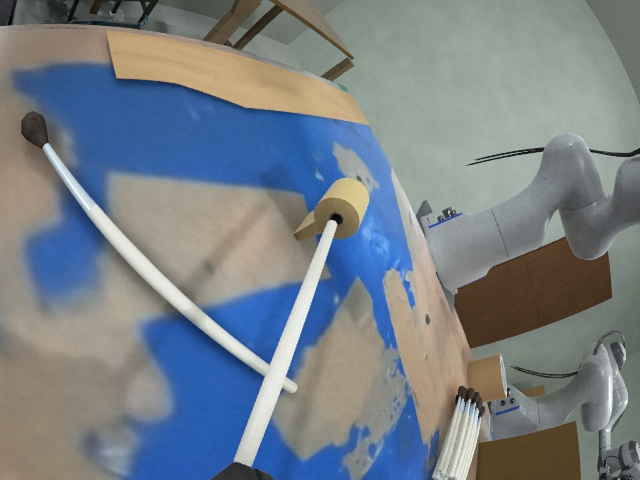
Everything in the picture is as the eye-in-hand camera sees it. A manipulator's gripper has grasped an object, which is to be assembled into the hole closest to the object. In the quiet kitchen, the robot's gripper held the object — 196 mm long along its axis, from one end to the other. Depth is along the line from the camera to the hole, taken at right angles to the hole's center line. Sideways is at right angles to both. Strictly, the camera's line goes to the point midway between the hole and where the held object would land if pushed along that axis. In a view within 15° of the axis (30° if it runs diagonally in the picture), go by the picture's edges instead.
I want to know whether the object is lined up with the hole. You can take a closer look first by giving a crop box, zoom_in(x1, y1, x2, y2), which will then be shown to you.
zoom_in(290, 170, 390, 270)
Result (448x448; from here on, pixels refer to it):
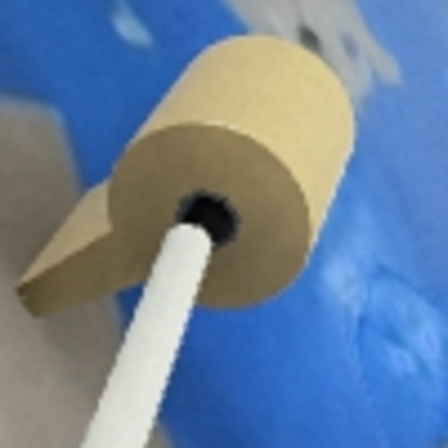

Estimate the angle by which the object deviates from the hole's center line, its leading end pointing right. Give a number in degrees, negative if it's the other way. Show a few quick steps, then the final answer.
Leading end at (190, 239)
30 mm back along its center line: (140, 375)
If it were straight, that would be at (119, 361)
The difference has a component of 24.6 px right
At about 8.36 px/mm, that's 24.6 / 8.36 = 2.9 mm
Its rear end leans asin(2.9 / 30) = 6° that way, so its leading end points left
=> -6

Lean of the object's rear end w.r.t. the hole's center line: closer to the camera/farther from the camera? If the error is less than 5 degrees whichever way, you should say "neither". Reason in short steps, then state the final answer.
Leading end at (190, 239)
30 mm back along its center line: (140, 375)
If it were straight, that would be at (119, 361)
The difference has a component of 2.3 px farther from the camera
At about 6.36 px/mm, that's 2.3 / 6.36 = 0.4 mm
Its rear end leans asin(0.4 / 30) = 1° that way, so its leading end points closer to the camera
=> neither
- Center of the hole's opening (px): (207, 219)
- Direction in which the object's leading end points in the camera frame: [0.23, -0.59, 0.78]
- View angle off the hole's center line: 33 degrees
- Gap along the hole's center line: 9.6 mm
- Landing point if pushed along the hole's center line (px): (208, 207)
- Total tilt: 6 degrees
